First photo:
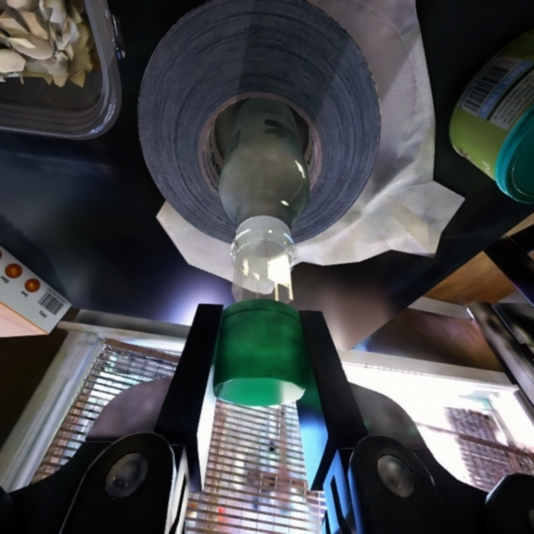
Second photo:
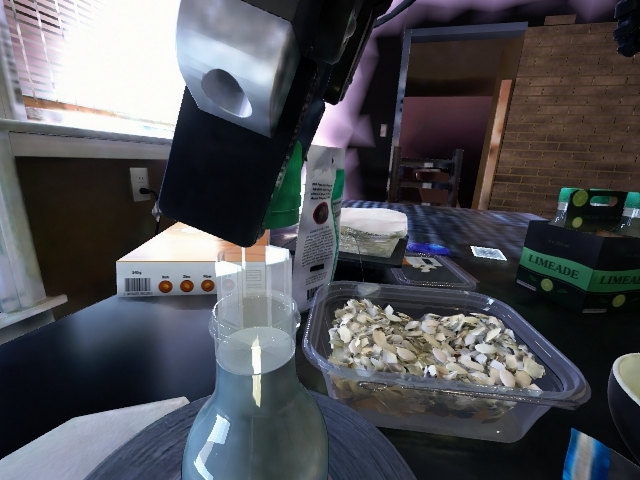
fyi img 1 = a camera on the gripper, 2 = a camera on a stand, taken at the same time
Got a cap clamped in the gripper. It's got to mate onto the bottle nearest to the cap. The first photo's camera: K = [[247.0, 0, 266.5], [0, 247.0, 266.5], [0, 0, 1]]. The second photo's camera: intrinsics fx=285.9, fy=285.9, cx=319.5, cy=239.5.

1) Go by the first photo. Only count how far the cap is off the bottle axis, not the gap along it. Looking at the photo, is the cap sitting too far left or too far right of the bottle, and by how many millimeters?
Too far left, 1 mm
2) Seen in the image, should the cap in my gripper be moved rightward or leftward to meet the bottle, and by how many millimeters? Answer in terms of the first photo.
Rightward, 1 mm
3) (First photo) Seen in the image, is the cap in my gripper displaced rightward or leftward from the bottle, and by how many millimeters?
Leftward, 1 mm
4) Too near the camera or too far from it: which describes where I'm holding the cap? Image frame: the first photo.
Too far from it.
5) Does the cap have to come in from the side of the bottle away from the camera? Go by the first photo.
Yes
